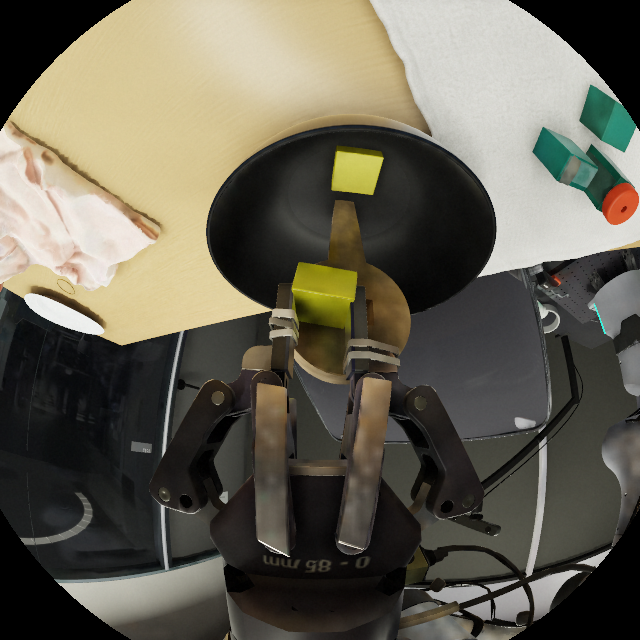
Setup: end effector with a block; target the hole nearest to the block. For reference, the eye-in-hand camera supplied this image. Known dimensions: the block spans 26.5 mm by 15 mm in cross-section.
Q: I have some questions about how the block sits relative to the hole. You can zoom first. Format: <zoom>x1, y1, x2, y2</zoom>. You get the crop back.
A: <zoom>220, 180, 430, 390</zoom>
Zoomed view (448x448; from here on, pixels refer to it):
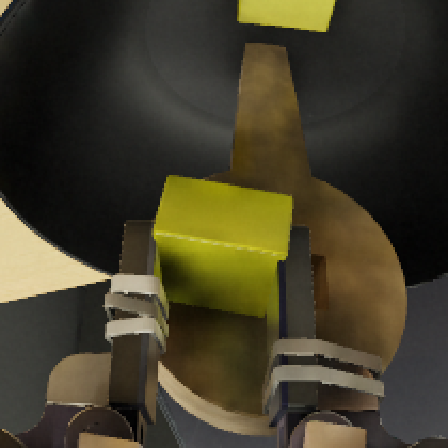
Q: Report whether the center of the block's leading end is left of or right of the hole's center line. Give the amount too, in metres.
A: Left, 0.014 m
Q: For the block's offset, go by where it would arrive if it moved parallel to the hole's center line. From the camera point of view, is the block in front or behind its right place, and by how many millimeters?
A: In front, 7 mm
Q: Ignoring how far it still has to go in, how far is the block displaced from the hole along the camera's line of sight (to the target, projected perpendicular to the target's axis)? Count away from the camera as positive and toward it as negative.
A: -7 mm
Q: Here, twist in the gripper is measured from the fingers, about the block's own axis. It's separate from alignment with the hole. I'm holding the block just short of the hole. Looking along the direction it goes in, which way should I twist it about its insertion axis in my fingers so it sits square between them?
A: Counterclockwise
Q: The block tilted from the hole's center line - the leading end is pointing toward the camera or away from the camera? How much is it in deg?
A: Toward, 2 degrees
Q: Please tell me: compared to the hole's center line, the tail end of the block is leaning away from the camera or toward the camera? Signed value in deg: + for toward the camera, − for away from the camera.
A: -2
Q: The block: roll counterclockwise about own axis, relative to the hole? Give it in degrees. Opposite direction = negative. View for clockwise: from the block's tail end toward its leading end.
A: -8
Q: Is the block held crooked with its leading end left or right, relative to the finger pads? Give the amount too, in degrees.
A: Left, 3 degrees
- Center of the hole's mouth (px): (275, 279)
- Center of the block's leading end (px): (214, 282)
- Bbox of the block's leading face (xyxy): [155, 247, 271, 319]
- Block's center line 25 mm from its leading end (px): (223, 225)
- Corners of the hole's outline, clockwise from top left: (222, 248), (325, 255), (329, 310), (221, 304)
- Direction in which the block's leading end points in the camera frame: [-0.07, 0.44, 0.90]
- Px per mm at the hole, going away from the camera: 3.5
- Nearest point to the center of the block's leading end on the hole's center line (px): (277, 275)
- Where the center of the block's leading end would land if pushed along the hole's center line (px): (214, 285)
